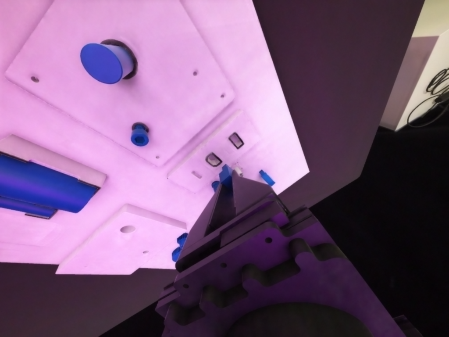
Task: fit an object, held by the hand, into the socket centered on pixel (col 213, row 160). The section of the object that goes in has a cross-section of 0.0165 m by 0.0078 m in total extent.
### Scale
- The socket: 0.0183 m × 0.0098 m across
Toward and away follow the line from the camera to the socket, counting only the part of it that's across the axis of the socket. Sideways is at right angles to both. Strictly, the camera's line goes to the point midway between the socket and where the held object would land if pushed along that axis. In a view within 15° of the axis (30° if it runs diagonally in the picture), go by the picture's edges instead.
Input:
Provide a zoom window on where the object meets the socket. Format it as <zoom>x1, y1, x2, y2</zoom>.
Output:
<zoom>180, 110, 280, 210</zoom>
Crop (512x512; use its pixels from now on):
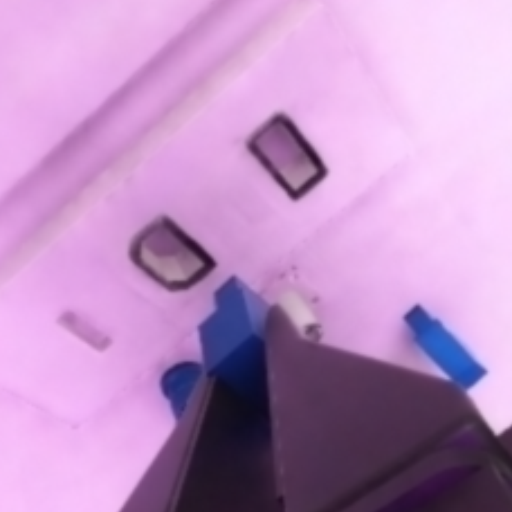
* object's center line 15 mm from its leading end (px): (258, 349)
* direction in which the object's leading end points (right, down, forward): [-0.12, -0.51, 0.85]
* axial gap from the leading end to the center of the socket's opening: 30.0 mm
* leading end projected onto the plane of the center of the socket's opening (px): (203, 233)
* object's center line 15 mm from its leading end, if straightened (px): (274, 355)

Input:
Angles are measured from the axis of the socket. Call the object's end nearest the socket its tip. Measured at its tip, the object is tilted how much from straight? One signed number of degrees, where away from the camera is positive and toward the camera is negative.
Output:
+12°

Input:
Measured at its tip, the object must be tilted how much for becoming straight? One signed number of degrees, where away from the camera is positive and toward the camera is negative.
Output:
-12°

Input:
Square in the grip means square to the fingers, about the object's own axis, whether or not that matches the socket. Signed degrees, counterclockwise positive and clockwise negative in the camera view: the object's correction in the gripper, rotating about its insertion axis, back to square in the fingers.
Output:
-5°

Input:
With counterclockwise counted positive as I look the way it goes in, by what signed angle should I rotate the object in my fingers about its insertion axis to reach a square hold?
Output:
-5°

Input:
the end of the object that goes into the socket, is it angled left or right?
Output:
right

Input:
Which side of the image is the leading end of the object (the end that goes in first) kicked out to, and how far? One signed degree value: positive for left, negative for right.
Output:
-8°

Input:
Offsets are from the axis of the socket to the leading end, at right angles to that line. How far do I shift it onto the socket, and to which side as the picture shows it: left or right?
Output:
10.0 mm to the left

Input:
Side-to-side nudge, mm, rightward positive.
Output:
-10.0 mm
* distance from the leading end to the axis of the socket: 10.2 mm
